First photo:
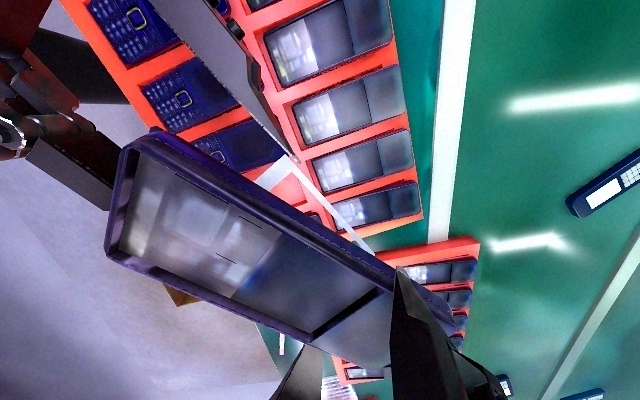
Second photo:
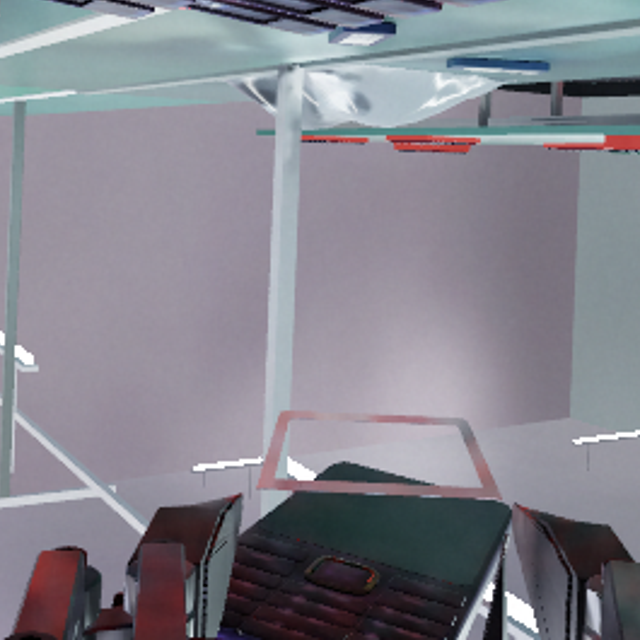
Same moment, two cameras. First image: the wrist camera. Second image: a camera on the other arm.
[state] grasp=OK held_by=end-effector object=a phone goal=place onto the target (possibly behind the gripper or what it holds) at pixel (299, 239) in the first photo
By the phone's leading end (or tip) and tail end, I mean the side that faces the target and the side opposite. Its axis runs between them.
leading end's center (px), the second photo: [371, 540]
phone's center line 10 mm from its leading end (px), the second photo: [363, 583]
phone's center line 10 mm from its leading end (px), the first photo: [292, 290]
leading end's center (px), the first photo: [296, 269]
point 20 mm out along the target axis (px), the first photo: [297, 267]
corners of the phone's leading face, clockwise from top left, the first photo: [155, 118], [451, 301], [368, 346], [126, 234]
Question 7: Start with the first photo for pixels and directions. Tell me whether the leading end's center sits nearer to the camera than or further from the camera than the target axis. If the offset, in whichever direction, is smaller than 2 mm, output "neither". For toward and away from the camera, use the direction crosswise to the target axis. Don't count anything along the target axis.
neither
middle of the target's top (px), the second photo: [376, 448]
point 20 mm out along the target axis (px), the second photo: [372, 535]
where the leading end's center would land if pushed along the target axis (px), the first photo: [299, 239]
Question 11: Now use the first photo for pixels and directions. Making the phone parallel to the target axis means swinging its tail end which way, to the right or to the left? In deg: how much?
right, 6 deg
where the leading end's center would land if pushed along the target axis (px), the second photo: [374, 448]
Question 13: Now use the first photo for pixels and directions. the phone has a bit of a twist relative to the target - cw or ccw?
ccw
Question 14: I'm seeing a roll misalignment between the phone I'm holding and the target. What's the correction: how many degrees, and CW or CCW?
15° CW
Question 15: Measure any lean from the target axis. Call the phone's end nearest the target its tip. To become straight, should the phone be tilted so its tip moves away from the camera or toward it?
It should be tilted so its tip moves away from the camera.
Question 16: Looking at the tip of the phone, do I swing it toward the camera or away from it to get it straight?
Away
